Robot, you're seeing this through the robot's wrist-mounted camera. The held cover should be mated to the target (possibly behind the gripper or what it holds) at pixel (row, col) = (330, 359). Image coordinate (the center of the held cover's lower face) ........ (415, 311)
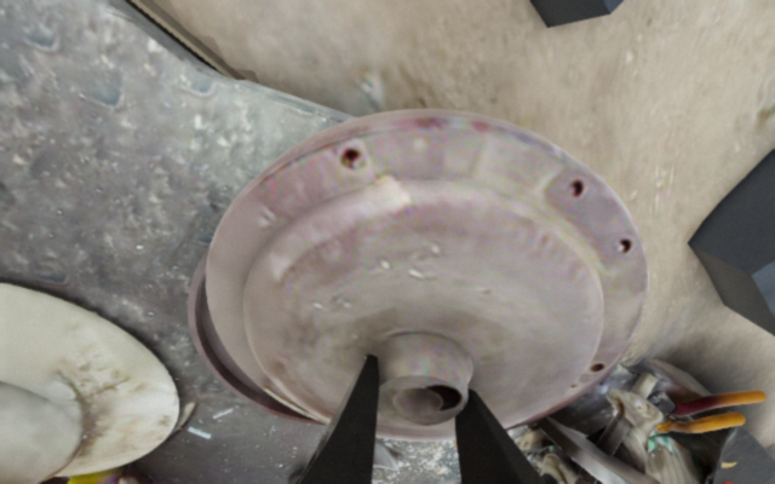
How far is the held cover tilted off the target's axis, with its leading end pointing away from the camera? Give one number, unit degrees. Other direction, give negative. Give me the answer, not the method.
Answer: -3.3
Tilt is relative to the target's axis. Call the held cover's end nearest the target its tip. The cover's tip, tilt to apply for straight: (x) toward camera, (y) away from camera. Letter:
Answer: y
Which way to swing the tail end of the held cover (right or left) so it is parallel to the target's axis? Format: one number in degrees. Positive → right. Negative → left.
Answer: 10.4
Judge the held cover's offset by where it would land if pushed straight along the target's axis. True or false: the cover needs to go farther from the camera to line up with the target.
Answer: True
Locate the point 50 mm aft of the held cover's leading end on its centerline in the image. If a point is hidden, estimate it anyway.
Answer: (417, 402)
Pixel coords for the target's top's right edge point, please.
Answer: (510, 304)
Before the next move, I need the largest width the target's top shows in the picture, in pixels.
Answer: 325 px
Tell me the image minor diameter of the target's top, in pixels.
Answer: 246 px
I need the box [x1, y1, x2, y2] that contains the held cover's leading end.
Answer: [223, 110, 625, 413]
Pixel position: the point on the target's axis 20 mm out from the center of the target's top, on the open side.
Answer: (361, 355)
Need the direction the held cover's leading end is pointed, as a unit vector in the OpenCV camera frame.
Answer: [0.05, -0.54, 0.84]
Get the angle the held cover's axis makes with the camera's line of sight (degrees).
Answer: 45.4°
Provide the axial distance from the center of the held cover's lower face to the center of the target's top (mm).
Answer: 25.0 mm
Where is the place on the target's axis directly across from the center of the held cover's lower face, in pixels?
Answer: (361, 361)
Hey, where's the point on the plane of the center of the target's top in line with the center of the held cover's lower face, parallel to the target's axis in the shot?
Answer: (407, 283)
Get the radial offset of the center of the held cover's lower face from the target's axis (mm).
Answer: 45.9 mm
